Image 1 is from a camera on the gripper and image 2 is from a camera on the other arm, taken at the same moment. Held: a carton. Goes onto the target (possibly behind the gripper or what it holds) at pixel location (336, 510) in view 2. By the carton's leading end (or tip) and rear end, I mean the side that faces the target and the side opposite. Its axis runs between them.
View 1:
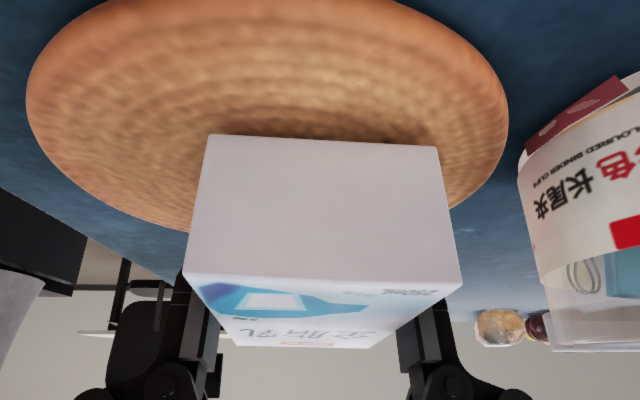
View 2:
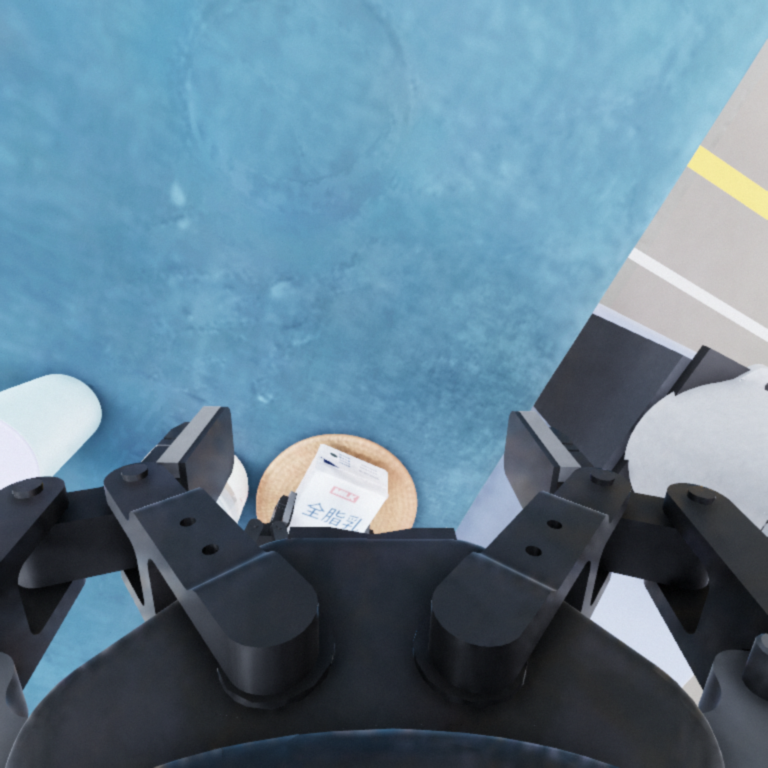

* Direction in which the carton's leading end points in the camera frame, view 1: [0.00, -0.87, 0.50]
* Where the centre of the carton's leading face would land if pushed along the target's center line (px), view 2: (330, 493)

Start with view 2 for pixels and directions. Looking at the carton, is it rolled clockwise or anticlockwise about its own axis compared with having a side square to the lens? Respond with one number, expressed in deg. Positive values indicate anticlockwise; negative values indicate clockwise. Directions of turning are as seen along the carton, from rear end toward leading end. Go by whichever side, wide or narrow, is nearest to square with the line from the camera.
-17.4
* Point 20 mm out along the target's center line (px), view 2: (335, 523)
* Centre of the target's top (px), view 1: (280, 186)

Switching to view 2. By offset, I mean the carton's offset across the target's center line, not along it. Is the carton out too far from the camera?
No
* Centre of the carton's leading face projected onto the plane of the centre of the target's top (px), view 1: (312, 202)
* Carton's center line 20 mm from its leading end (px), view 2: (327, 513)
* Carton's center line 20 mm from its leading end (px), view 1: (311, 271)
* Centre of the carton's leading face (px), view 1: (312, 223)

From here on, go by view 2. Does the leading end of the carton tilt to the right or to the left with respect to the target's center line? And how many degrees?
1.4° right
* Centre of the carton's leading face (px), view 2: (329, 498)

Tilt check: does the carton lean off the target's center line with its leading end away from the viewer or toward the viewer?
Toward

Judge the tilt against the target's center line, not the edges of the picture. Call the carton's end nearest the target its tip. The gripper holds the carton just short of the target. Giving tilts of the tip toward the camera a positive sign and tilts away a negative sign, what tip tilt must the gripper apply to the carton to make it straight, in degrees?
-6.5°
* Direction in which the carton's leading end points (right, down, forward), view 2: [0.01, -0.44, 0.90]

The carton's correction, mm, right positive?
7 mm

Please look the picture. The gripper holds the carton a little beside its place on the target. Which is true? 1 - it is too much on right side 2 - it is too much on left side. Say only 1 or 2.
2
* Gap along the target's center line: 9 mm

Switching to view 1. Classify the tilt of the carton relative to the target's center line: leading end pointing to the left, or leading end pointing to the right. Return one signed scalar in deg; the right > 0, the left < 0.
0.7
